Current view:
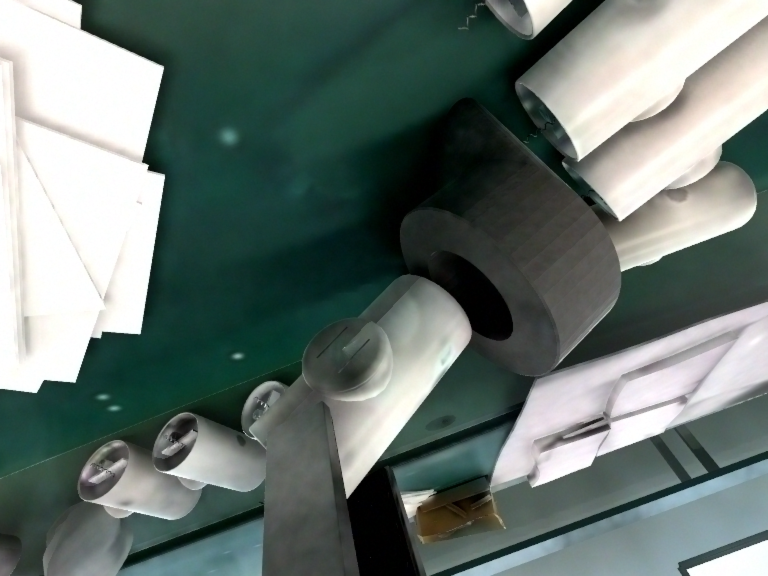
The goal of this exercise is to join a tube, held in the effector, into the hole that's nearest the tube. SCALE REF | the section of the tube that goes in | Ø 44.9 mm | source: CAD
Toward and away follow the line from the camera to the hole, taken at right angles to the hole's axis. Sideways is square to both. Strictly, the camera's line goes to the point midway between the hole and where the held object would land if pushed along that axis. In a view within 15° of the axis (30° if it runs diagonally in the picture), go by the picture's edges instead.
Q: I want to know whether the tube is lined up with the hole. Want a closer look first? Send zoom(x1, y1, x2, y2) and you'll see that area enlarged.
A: zoom(140, 116, 600, 576)
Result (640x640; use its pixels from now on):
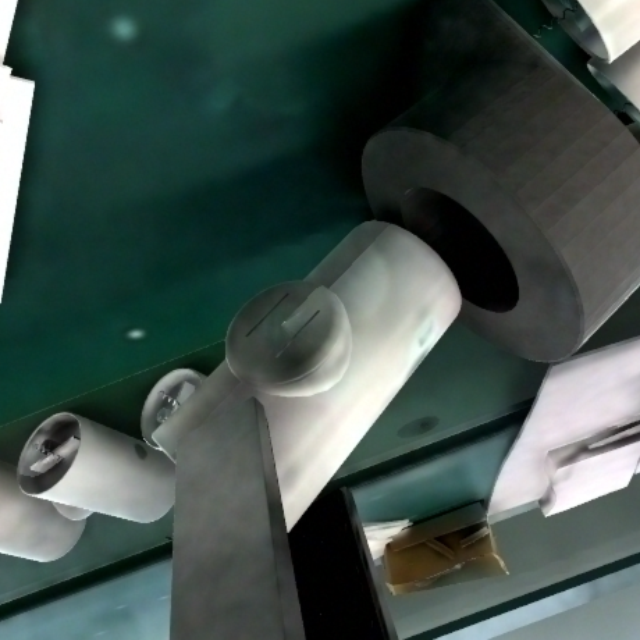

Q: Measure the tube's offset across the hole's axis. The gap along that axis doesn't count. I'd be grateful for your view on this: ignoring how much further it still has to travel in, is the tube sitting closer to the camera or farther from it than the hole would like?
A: farther

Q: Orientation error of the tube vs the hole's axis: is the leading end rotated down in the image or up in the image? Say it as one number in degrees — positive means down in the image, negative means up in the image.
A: -8

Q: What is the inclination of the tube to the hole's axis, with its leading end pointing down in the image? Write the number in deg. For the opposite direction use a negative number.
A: -8

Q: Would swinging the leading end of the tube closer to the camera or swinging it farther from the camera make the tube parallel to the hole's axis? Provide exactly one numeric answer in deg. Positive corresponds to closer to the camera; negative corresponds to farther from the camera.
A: 7

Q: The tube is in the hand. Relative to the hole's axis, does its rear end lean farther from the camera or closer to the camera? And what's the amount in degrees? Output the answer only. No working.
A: 7° closer

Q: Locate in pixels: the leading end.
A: (408, 267)

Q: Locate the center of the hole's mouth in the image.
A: (455, 251)

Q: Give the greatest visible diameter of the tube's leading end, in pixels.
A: 129

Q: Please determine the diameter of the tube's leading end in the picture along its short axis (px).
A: 59

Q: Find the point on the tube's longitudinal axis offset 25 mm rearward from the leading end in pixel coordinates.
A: (362, 319)

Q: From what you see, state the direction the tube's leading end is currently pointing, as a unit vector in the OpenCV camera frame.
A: [0.64, -0.65, 0.42]

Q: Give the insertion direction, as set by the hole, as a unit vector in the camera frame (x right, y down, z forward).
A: [0.75, -0.59, 0.29]

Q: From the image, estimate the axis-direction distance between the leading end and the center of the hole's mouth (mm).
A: 4

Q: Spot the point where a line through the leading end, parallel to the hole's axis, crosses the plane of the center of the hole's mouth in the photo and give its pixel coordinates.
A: (417, 259)

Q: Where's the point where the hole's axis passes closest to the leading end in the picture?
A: (445, 260)
